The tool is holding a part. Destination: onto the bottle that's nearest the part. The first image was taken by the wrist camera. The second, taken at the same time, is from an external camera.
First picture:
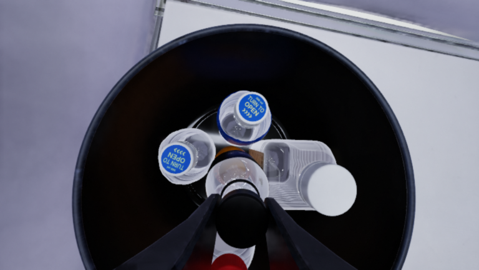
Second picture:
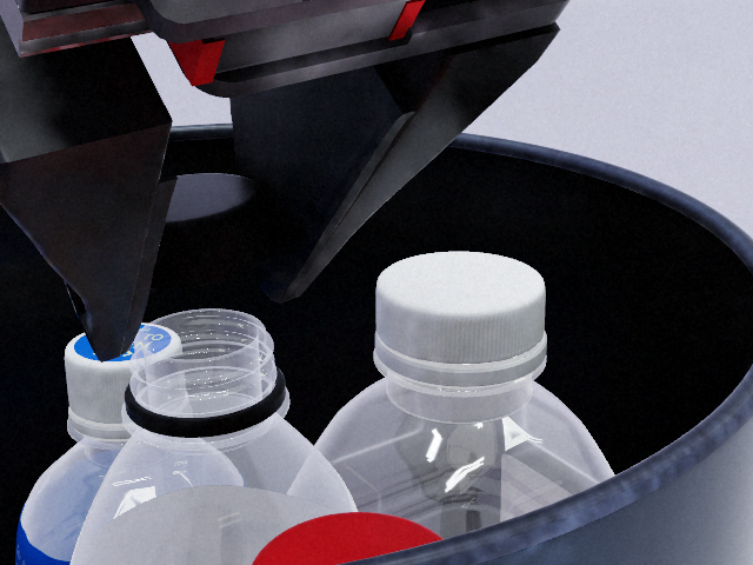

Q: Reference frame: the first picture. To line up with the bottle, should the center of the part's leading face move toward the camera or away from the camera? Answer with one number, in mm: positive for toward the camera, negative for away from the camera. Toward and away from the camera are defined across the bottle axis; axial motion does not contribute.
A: -0.2
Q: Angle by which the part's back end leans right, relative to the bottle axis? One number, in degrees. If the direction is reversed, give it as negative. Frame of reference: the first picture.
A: -4
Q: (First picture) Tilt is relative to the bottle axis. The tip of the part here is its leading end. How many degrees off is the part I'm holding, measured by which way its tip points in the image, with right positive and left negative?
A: 4°
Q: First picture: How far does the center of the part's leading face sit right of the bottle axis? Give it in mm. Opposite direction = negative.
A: -0.5
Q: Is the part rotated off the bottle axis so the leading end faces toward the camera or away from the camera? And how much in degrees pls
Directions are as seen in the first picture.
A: Away, 1°
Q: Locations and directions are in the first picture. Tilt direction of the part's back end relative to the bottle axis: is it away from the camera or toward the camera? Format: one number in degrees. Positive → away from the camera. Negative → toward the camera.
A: -1
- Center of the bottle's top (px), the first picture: (241, 205)
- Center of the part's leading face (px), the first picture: (241, 213)
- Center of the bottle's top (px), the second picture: (200, 333)
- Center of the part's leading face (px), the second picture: (190, 256)
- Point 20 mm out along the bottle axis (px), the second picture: (191, 233)
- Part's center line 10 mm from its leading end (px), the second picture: (182, 204)
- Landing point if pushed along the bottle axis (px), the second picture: (197, 334)
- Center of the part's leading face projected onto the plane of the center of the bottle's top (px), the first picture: (240, 205)
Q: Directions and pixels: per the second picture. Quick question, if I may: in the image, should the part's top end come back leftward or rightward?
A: It should come back 4° rightward.
